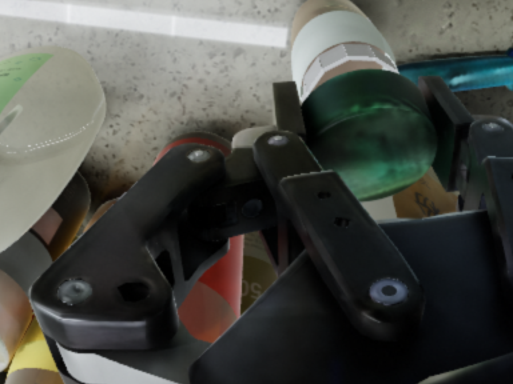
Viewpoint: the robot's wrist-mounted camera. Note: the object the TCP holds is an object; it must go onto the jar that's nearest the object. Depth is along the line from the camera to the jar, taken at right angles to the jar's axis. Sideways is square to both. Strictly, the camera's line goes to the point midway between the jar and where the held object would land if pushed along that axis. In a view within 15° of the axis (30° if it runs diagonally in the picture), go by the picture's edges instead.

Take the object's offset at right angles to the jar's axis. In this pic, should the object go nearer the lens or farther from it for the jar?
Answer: Farther

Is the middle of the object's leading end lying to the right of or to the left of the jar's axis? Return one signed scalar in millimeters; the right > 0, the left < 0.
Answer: 0

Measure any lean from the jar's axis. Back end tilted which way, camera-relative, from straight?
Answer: Away from the camera.

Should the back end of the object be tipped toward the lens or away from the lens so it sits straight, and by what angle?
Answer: Toward the lens, 19°
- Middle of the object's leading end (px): (361, 120)
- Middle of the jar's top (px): (356, 105)
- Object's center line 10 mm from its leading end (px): (366, 143)
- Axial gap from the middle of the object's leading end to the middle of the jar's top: 15 mm
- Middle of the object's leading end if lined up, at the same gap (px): (364, 124)
